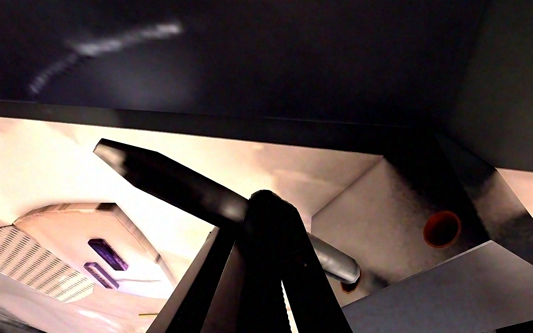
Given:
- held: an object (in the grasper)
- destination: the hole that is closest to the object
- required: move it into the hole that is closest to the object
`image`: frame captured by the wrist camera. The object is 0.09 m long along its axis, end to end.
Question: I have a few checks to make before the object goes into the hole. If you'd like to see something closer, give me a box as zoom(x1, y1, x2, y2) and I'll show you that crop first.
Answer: zoom(290, 210, 410, 330)
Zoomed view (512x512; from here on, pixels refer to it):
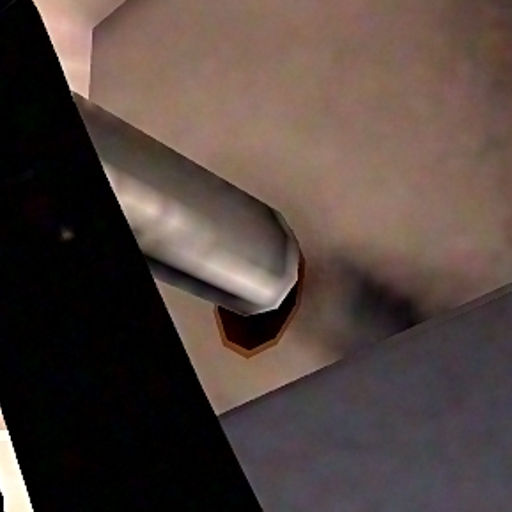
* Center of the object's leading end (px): [248, 257]
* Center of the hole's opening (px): [257, 287]
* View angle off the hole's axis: 54°
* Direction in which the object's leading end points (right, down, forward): [0.66, 0.47, 0.59]
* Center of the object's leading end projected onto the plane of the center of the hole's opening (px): [285, 276]
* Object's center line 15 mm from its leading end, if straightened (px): [106, 186]
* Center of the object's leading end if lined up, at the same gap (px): [221, 269]
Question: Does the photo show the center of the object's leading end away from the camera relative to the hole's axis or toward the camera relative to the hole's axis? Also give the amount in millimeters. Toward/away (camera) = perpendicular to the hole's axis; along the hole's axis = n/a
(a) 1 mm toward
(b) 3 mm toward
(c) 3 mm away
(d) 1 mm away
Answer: b
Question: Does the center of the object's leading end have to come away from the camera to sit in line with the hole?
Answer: Yes
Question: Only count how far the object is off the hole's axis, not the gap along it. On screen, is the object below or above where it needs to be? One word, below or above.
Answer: above
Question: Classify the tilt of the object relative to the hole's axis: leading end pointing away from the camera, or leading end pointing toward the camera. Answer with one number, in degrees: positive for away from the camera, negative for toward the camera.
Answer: +25
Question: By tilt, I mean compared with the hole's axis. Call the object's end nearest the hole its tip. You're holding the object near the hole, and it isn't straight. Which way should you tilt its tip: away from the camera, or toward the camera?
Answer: toward
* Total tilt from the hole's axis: 25°
